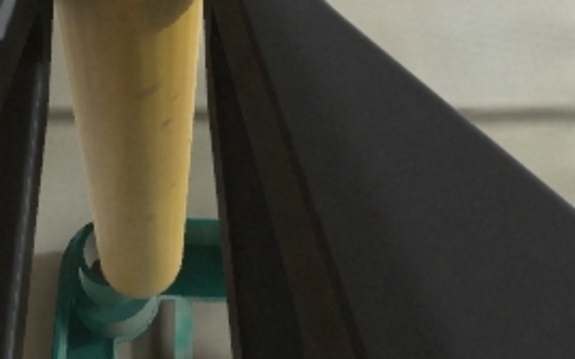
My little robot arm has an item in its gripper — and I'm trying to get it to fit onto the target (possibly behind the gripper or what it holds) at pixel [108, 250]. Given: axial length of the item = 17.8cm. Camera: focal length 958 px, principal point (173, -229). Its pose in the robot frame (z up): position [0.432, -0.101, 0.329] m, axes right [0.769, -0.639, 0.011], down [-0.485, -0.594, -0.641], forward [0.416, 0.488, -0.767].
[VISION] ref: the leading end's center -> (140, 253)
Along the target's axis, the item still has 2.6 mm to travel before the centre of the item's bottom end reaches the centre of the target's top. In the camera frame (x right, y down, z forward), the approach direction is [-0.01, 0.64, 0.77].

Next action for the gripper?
Shift the item 7.8 mm to the left and 1.2 mm toward the top of the picture. Then push it straight on.
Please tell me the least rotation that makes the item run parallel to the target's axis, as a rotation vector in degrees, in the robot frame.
[0, 0, 0]
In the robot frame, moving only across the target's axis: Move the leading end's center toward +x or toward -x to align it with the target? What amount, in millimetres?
-x, 5.2 mm
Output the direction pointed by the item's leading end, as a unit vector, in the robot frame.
[0.00, 0.00, -1.00]
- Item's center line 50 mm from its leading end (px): (137, 187)
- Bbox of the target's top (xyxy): [76, 215, 141, 286]
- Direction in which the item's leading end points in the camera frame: [-0.01, 0.64, 0.76]
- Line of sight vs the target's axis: 14°
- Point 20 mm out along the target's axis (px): (105, 227)
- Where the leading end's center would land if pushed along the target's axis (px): (141, 255)
